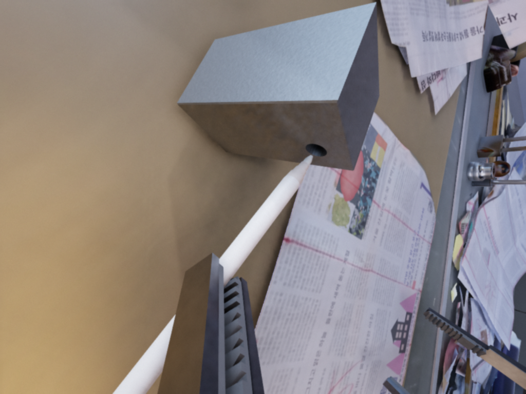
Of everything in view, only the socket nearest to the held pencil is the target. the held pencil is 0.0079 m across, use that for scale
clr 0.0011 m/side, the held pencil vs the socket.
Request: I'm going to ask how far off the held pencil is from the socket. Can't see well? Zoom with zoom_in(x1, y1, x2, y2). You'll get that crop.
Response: zoom_in(260, 110, 370, 220)
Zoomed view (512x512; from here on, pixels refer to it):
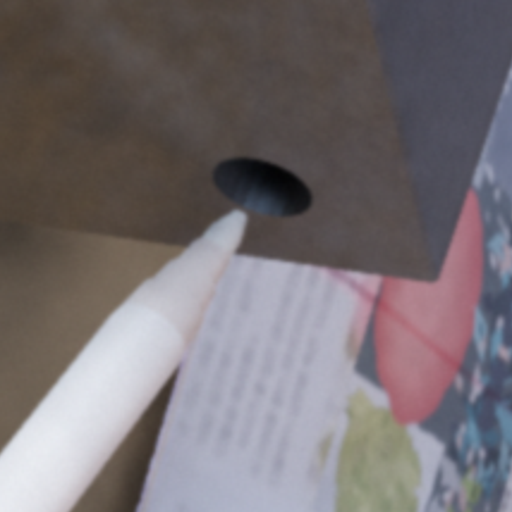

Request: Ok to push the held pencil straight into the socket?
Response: Not yet. Swing the held pencil's rear end 13° right and 10° farther from the camera, pivoting on its leading end. Move the held pencil 0.9 mm right and 2.8 mm closer to the camera. Then slide it straight in.

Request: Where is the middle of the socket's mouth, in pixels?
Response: (261, 188)

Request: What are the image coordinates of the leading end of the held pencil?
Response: (241, 214)

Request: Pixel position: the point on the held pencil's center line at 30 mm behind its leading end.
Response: (74, 431)

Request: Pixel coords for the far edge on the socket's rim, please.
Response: (252, 210)

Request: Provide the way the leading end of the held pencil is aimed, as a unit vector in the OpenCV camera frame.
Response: [0.58, -0.73, 0.36]

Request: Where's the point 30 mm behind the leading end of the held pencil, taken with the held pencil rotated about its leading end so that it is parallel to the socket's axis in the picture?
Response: (134, 482)

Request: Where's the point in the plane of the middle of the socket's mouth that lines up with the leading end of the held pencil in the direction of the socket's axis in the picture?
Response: (248, 197)

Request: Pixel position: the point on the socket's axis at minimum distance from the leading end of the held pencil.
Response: (255, 204)
